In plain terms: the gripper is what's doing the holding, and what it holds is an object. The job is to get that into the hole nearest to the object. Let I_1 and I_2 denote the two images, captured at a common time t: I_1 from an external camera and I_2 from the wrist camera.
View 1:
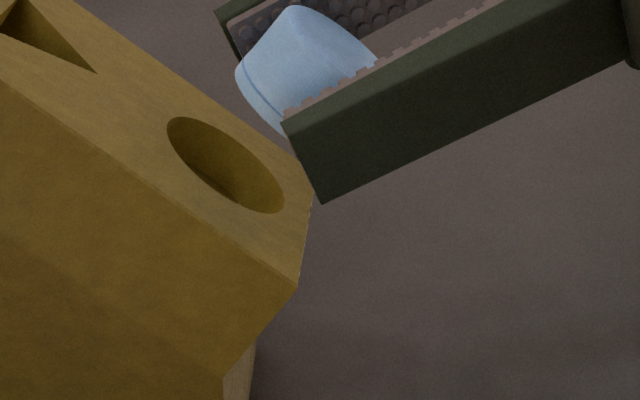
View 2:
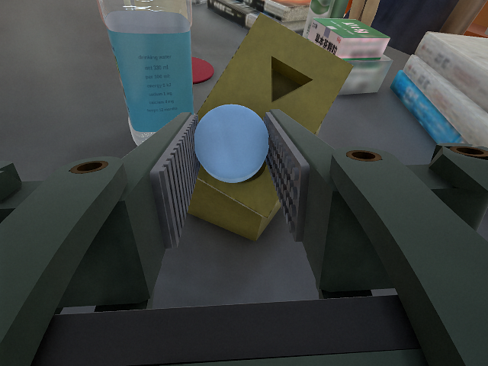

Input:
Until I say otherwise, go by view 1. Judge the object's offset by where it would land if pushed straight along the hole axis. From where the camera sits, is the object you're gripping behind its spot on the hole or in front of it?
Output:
In front

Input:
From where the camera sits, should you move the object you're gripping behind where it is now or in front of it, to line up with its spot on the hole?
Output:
Behind

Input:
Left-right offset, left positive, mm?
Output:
-5 mm

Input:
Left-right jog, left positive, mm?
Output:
5 mm
